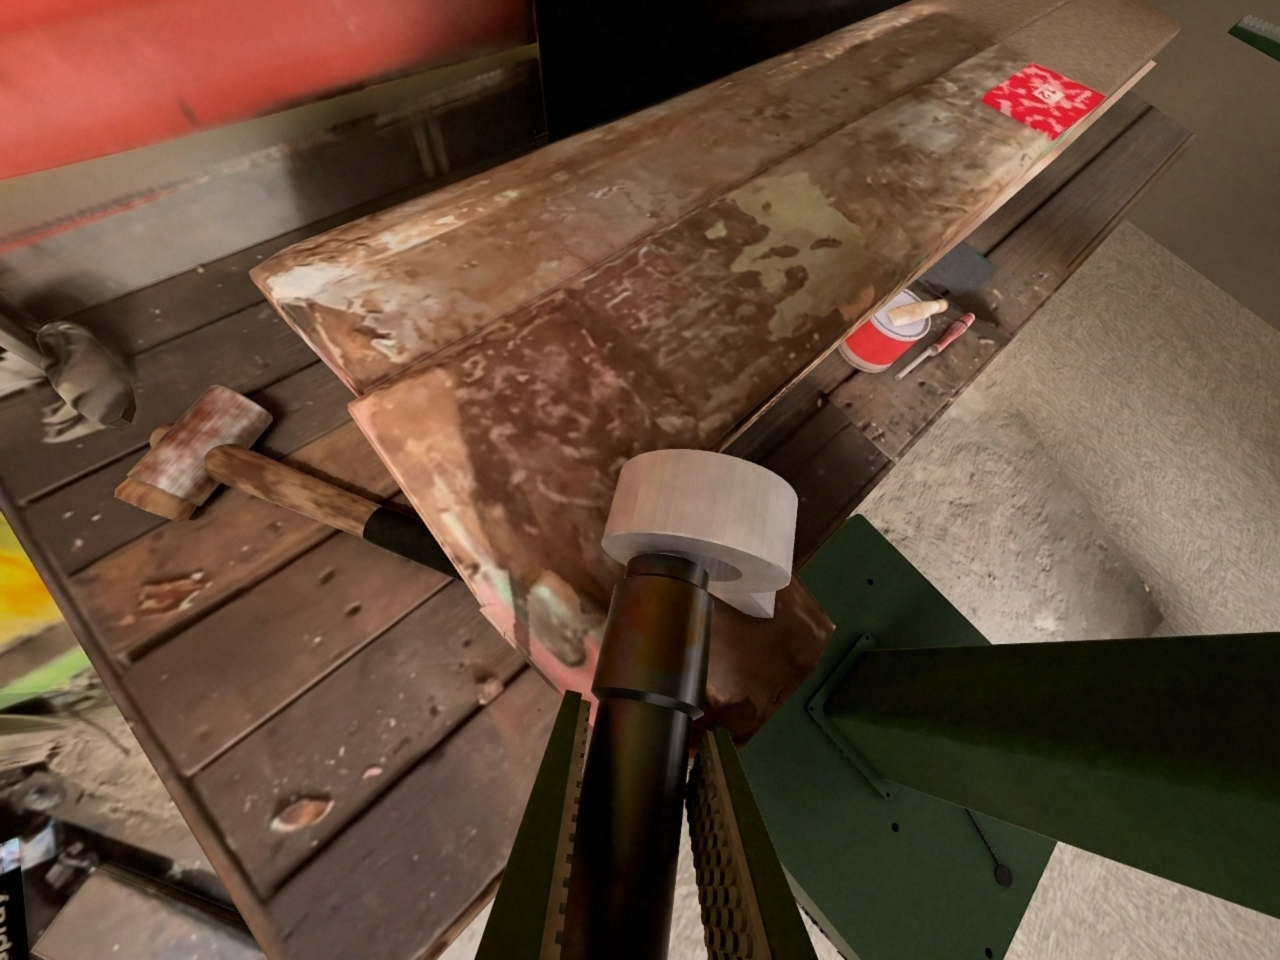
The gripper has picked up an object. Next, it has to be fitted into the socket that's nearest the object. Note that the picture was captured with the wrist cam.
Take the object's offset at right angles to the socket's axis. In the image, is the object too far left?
Yes
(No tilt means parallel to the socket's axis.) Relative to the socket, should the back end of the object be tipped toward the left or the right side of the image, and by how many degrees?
Toward the left side, 2 degrees
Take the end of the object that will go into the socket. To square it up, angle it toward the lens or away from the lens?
Toward the lens
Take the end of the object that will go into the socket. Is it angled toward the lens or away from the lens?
Away from the lens
